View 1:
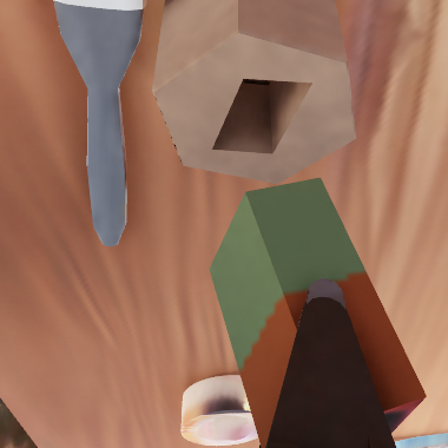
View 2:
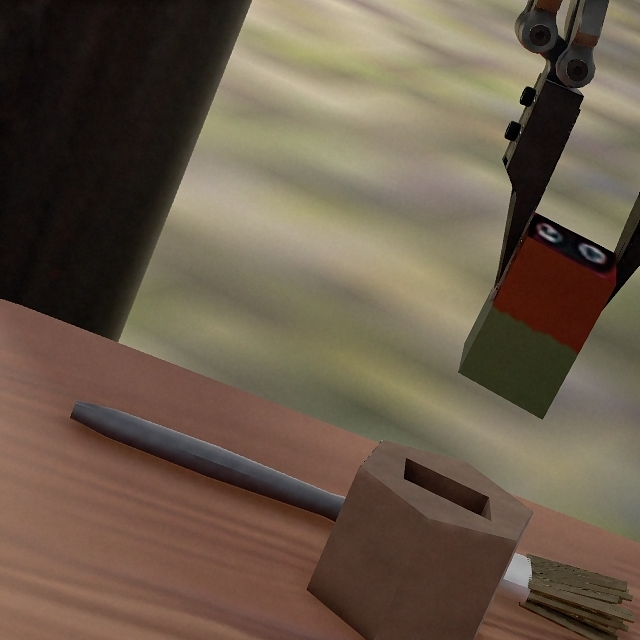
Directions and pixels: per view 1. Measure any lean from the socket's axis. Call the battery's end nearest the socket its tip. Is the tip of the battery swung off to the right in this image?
No.

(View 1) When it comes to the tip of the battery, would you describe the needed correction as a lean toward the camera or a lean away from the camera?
Away

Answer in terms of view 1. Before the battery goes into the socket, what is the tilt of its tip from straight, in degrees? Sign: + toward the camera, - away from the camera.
+2°

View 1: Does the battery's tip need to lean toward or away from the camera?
It needs to lean away from the camera.

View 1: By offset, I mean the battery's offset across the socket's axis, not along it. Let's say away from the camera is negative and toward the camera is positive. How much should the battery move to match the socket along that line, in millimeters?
-2 mm
